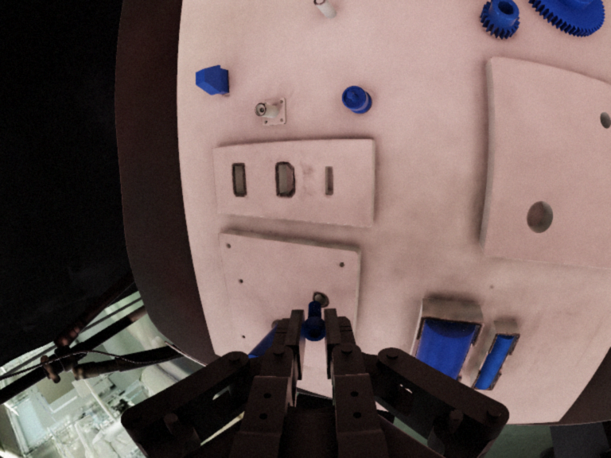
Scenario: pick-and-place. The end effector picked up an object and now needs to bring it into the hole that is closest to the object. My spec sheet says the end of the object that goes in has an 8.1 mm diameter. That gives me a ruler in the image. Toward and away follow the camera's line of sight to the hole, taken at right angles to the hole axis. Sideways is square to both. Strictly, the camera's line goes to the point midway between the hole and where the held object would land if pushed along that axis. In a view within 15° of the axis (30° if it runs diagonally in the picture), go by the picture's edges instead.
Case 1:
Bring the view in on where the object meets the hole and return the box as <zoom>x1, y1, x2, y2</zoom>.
<zoom>260, 240, 360, 340</zoom>
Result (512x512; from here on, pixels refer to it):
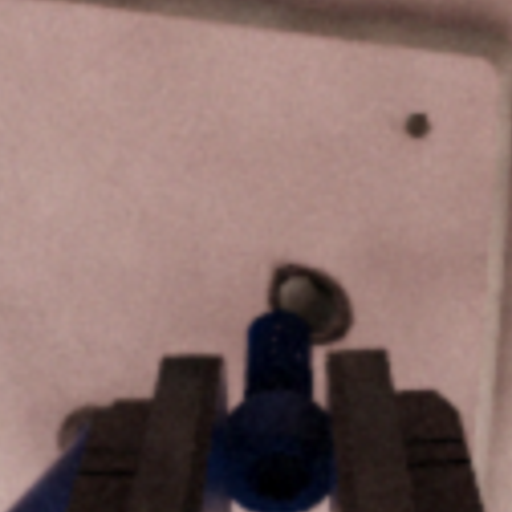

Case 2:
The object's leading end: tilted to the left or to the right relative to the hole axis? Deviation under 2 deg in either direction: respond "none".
Left

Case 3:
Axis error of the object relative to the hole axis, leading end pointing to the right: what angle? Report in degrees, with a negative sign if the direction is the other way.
-20

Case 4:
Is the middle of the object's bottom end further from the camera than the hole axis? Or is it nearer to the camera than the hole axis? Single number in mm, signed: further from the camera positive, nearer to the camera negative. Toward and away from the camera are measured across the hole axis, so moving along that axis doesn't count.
-3

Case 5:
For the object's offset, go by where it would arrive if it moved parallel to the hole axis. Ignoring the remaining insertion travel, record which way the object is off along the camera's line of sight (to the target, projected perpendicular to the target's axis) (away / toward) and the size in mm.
Toward, 3 mm
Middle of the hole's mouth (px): (307, 305)
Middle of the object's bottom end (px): (279, 334)
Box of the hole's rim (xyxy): [278, 277, 338, 333]
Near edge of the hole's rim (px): (323, 284)
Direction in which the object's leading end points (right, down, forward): [0.03, -0.31, 0.95]
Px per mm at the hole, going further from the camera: 5.8
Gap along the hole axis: 12 mm
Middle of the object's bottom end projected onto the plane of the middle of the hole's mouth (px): (313, 289)
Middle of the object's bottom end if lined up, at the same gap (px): (274, 350)
